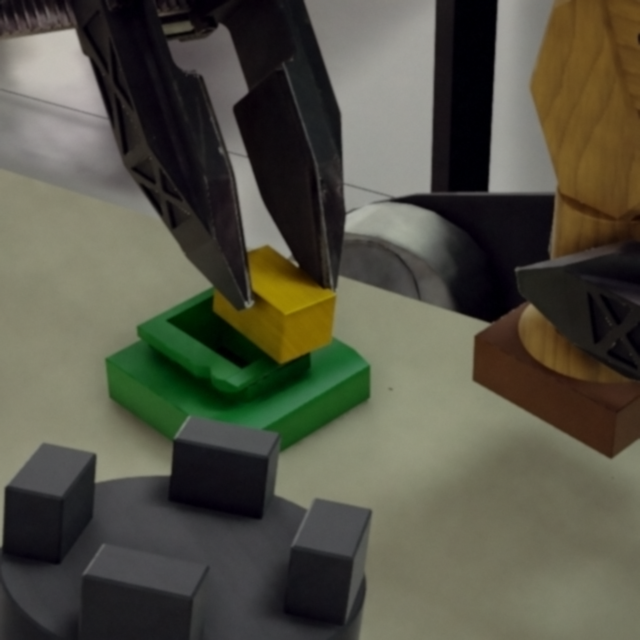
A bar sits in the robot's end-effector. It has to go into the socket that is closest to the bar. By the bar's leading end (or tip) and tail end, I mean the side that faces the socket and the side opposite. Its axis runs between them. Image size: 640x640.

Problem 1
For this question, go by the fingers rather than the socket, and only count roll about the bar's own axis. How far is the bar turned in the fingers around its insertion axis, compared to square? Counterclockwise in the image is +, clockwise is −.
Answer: 9°
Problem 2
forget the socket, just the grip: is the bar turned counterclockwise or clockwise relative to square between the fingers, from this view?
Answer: counterclockwise
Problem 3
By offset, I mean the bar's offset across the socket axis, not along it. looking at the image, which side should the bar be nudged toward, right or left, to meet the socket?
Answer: left
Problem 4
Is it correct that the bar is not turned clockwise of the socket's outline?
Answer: No
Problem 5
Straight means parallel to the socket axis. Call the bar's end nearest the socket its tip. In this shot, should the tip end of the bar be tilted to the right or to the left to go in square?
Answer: It should be tilted to the right.
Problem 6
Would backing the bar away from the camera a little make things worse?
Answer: No
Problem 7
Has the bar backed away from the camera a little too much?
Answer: No
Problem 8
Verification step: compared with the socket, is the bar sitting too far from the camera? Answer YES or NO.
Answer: NO
